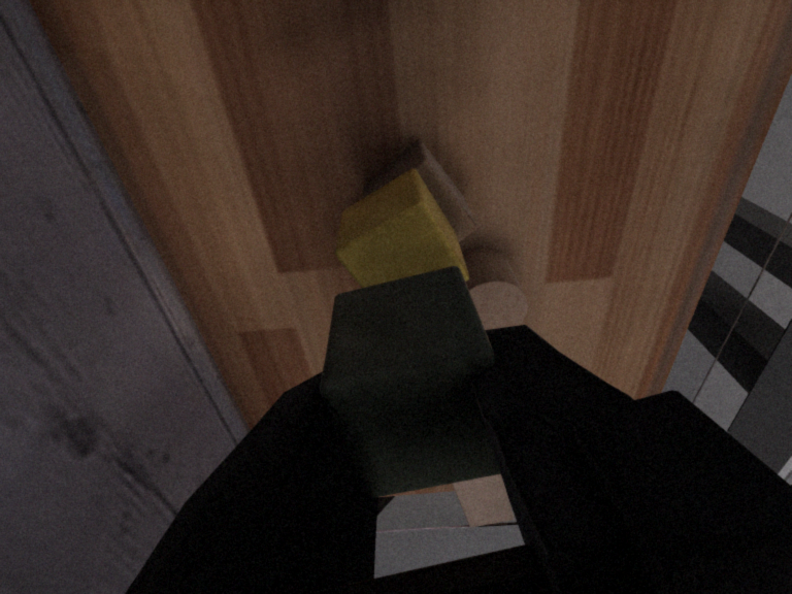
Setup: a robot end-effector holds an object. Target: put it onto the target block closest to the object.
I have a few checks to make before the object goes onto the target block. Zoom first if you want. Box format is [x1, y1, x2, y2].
[190, 110, 640, 560]
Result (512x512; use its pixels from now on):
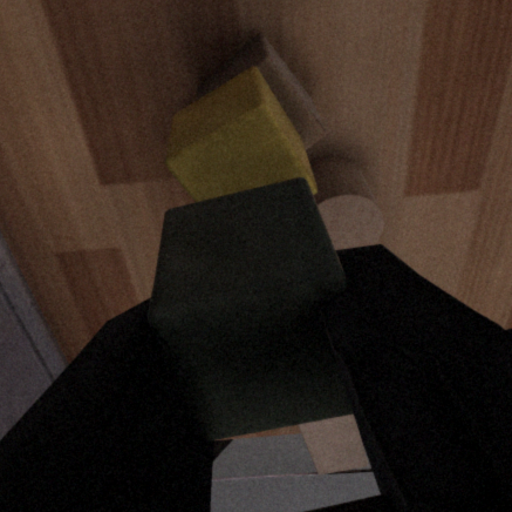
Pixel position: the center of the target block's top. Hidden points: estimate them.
(243, 179)
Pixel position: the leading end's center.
(250, 254)
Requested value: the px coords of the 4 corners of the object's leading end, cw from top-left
(161, 207), (306, 174), (328, 295), (202, 321)
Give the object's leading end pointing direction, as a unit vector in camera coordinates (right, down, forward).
[-0.04, -0.50, 0.86]
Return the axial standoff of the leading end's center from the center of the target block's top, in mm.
28.0 mm
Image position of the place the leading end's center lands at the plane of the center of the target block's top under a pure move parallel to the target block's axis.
(243, 179)
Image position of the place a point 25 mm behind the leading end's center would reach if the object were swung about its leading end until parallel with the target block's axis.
(259, 363)
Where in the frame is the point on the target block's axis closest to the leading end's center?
(249, 254)
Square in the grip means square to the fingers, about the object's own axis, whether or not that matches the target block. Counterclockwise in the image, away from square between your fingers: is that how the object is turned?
No
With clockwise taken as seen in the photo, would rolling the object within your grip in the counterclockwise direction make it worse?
No
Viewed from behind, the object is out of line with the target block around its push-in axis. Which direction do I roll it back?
Counterclockwise
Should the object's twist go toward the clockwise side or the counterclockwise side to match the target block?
counterclockwise
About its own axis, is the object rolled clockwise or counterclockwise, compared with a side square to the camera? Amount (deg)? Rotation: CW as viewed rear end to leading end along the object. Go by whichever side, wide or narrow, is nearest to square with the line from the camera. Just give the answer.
counterclockwise, 7°
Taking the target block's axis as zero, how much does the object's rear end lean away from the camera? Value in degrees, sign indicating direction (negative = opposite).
-5
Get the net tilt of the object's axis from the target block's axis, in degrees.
5°
